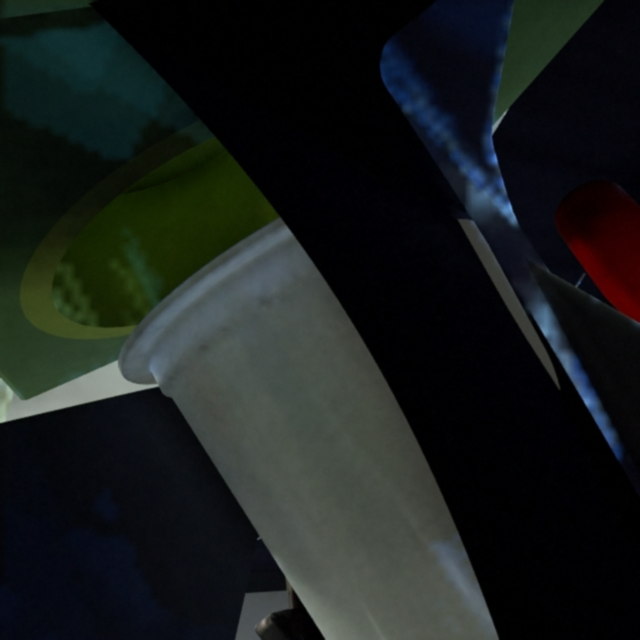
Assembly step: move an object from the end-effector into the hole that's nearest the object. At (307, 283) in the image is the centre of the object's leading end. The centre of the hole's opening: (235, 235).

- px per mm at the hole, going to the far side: 2.6
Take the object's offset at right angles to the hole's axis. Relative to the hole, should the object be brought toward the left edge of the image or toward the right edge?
It should be brought toward the left edge.
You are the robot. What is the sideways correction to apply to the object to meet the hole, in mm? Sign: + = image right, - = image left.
-5.3 mm
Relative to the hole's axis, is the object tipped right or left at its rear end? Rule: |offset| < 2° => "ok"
ok
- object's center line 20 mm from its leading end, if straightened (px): (387, 417)
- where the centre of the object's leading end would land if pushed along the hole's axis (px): (259, 201)
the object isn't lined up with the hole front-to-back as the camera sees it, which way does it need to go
back, away from the camera
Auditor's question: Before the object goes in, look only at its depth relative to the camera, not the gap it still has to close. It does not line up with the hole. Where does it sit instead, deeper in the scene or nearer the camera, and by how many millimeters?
Nearer the camera, 6.4 mm
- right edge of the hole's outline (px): (386, 148)
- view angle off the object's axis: 76°
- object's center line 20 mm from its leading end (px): (386, 417)
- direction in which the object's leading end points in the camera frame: [-0.49, -0.85, 0.16]
